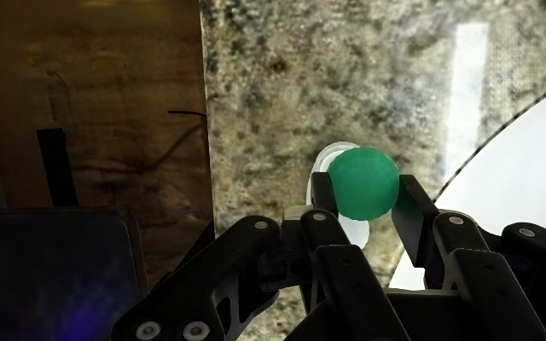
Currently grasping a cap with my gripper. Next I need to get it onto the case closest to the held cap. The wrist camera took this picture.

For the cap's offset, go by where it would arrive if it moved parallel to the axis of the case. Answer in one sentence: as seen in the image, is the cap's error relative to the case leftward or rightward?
Its error is rightward.
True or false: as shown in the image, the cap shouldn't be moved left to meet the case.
False
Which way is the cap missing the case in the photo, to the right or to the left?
It's missing it to the right.
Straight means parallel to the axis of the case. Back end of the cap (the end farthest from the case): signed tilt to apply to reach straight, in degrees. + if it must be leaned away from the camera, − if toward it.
-6.5°
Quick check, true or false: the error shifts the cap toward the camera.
True
